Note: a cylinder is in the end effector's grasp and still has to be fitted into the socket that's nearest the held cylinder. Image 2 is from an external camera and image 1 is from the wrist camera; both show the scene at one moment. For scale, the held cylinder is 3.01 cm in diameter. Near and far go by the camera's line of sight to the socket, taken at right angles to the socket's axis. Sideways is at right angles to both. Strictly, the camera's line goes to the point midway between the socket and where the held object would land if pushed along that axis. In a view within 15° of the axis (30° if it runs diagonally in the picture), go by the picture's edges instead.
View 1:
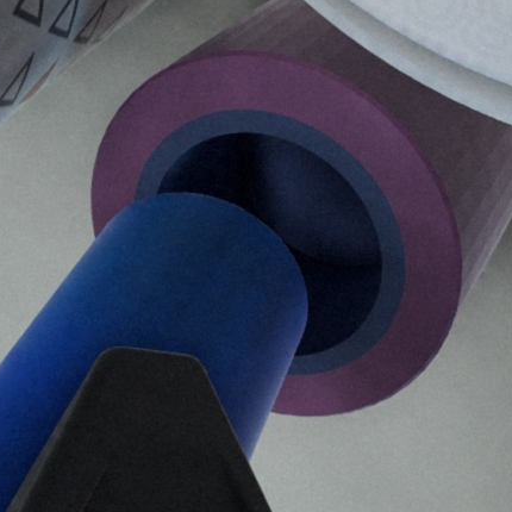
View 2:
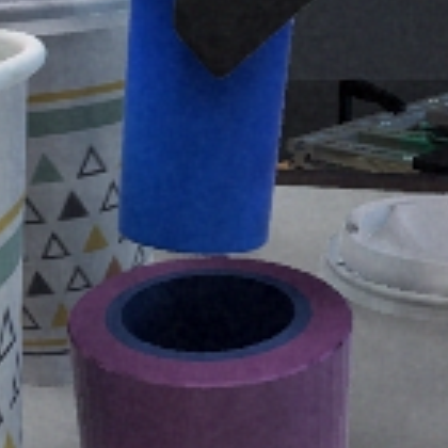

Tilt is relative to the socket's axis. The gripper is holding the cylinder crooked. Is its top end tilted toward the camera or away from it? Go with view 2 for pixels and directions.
away
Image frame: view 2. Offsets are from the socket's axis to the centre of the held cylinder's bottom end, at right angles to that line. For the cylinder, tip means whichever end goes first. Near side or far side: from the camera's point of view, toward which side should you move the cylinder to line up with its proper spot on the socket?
Far side
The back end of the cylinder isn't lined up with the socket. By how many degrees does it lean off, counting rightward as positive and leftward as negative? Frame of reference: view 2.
+7°
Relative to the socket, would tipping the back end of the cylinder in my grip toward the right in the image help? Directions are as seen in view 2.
No
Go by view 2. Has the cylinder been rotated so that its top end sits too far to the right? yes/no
yes
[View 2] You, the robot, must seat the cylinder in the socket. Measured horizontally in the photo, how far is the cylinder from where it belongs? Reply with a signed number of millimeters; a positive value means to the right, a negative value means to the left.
-2.4 mm
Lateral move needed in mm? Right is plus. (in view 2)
2.4 mm
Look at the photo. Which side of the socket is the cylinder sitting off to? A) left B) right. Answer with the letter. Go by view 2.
A
